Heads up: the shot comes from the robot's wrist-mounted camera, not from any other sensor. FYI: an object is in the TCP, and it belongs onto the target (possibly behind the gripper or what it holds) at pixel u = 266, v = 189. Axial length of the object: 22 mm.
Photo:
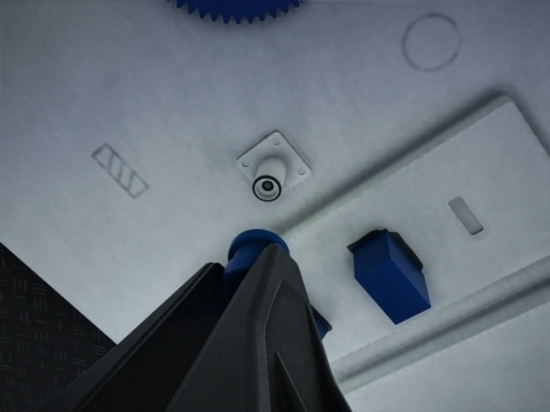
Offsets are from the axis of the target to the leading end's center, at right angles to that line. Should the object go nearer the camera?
Yes

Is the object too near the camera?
No

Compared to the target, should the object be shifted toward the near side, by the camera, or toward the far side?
Toward the near side, 1.5 mm.

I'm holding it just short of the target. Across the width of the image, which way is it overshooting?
To the right.
